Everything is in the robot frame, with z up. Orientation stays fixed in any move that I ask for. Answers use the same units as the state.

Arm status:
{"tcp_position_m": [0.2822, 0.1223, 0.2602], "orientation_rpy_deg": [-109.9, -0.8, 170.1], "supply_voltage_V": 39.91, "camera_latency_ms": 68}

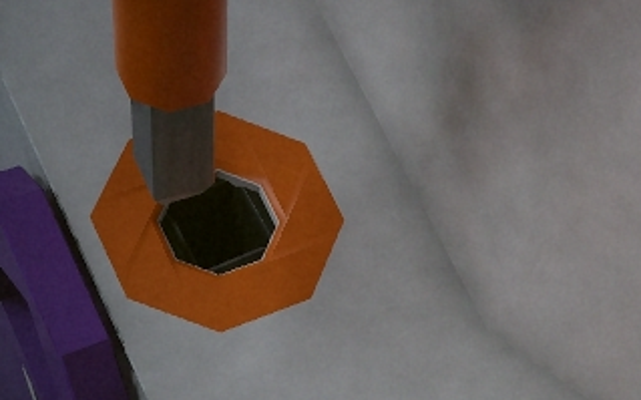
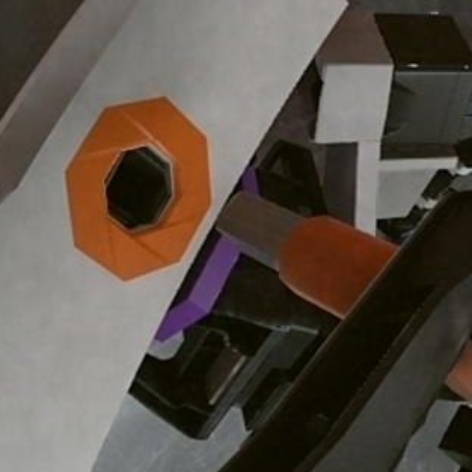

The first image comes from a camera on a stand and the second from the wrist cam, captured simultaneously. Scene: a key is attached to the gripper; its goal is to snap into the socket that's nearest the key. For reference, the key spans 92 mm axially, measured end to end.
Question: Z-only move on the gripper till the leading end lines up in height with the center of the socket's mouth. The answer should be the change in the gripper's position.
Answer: [0.0000, 0.0000, -0.0182]
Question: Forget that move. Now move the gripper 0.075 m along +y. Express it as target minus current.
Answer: [0.0000, 0.0750, 0.0000]
